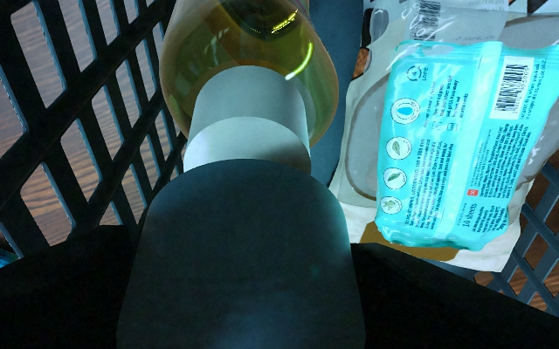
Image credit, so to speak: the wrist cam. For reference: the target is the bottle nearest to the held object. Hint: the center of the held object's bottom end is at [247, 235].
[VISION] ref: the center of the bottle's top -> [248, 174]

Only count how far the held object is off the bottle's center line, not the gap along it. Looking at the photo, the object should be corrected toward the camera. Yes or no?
No
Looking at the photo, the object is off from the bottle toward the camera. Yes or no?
Yes
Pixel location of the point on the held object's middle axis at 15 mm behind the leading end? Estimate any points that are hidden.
[244, 314]
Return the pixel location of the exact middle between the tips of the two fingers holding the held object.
[244, 273]
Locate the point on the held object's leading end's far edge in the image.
[245, 292]
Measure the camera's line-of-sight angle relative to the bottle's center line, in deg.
39°
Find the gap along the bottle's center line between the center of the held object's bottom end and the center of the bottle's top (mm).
20.4 mm
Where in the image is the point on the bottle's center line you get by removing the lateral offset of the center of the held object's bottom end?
[245, 247]
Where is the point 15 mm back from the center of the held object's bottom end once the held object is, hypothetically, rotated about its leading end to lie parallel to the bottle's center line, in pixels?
[244, 313]
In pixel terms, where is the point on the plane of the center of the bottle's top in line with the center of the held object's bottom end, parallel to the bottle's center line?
[249, 162]
